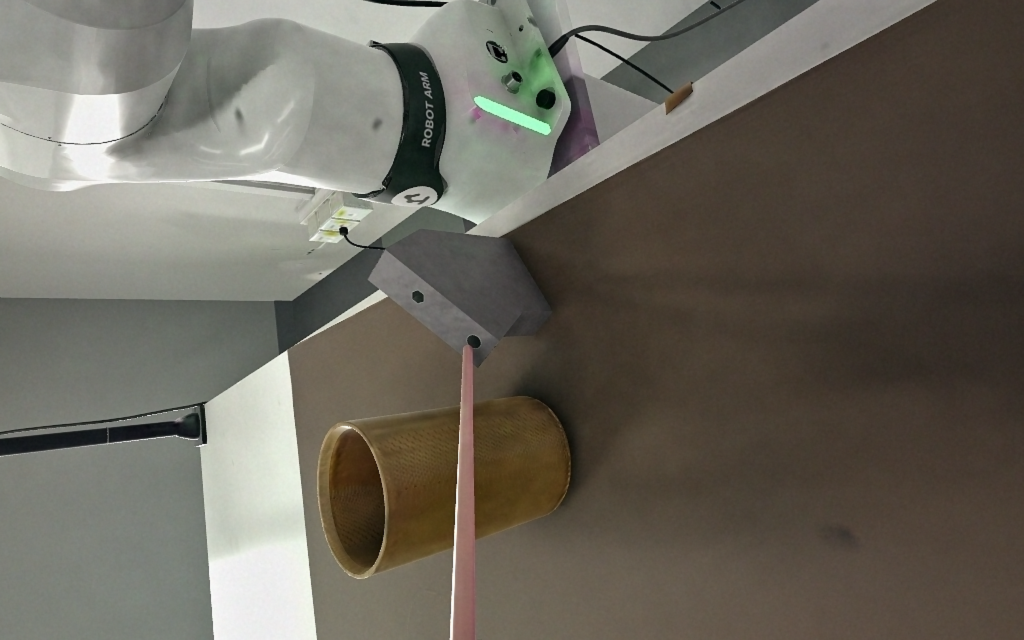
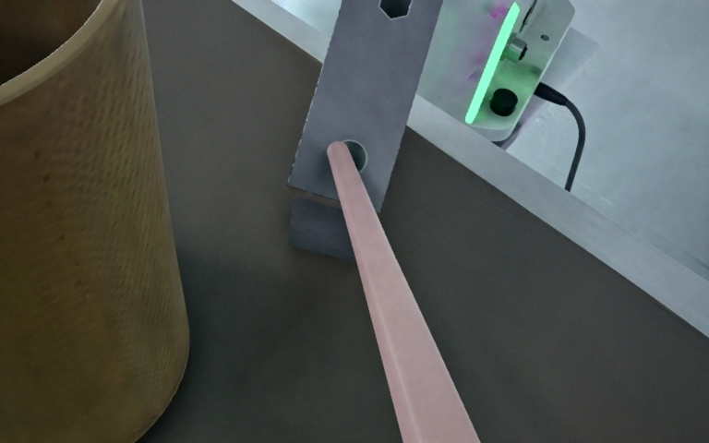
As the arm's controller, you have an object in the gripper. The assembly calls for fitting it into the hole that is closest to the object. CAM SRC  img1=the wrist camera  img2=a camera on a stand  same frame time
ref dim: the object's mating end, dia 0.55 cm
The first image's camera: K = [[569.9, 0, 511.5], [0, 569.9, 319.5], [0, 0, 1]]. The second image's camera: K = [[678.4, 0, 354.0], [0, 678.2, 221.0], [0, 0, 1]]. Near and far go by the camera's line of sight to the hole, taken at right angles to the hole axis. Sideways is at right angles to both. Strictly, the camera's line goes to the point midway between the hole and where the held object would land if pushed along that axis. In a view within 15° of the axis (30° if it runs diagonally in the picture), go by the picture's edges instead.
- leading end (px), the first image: [467, 347]
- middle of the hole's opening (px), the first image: [473, 341]
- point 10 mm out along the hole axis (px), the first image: [467, 349]
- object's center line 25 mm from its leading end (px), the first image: [467, 371]
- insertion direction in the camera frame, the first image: [0.32, -0.40, 0.86]
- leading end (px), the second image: [337, 150]
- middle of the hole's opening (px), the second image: [349, 157]
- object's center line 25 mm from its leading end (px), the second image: [348, 181]
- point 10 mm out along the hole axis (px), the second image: [350, 153]
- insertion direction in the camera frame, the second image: [-0.05, 0.01, 1.00]
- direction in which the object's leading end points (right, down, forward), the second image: [-0.11, -0.36, 0.93]
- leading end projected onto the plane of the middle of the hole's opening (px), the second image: [336, 151]
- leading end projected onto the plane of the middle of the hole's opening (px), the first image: [470, 345]
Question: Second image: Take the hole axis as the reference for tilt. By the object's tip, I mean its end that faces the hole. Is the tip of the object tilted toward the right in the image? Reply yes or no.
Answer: no
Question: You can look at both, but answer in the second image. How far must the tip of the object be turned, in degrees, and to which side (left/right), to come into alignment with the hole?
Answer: 4 degrees, right
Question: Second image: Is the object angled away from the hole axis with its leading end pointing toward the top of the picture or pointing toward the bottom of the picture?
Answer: up
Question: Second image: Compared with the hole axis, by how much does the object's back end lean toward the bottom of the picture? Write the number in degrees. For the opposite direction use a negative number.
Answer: 22
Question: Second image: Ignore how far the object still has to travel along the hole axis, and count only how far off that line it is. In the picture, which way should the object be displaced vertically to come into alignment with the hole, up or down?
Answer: Down
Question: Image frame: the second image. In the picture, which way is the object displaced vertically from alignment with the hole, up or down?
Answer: Up
